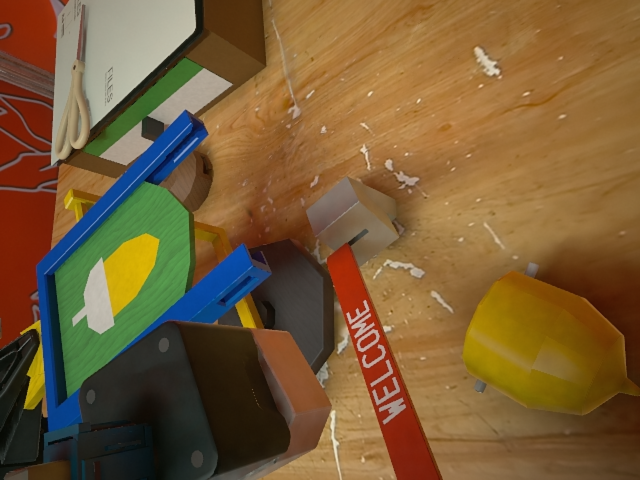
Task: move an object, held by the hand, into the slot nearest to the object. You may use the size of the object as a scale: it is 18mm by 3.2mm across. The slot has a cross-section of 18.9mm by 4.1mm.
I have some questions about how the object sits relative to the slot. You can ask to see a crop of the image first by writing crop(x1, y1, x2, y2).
crop(250, 210, 410, 370)
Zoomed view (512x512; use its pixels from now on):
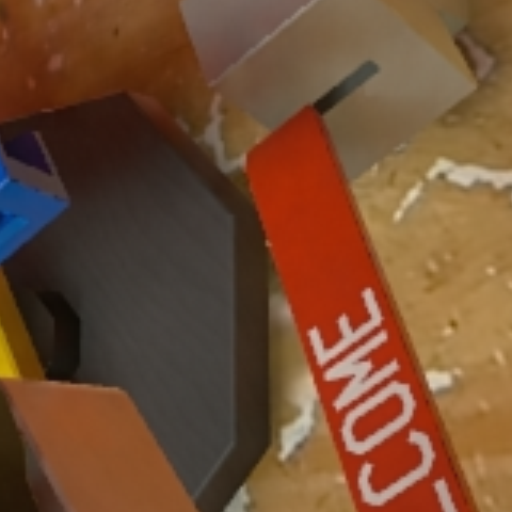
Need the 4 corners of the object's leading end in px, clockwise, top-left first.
(242, 153), (308, 100), (315, 105), (249, 157)
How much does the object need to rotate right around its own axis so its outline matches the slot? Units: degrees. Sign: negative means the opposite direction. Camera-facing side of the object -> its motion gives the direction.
+2
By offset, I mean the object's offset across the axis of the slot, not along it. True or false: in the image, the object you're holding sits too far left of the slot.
True
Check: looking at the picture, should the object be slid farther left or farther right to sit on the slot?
Farther right
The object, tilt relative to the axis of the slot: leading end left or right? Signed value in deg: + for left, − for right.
-1
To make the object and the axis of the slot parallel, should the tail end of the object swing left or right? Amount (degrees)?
1 degree right
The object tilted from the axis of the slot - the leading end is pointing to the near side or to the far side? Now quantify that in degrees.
0 degrees
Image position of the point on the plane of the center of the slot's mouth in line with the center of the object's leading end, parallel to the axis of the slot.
(274, 118)
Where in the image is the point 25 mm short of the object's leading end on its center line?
(312, 224)
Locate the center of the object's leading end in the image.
(278, 129)
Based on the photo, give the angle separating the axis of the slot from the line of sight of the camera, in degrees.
46
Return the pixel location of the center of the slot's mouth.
(337, 93)
